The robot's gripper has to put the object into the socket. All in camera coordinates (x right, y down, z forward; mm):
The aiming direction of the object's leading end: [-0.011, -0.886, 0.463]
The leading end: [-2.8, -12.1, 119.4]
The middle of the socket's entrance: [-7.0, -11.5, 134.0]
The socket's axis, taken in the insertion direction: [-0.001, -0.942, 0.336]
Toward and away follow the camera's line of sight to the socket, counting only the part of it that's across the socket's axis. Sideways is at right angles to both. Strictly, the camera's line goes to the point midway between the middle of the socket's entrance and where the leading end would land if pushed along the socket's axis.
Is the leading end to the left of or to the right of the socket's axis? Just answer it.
Right

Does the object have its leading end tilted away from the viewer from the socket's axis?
Yes

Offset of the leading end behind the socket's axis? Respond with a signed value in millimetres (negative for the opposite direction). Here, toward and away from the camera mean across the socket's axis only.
-14
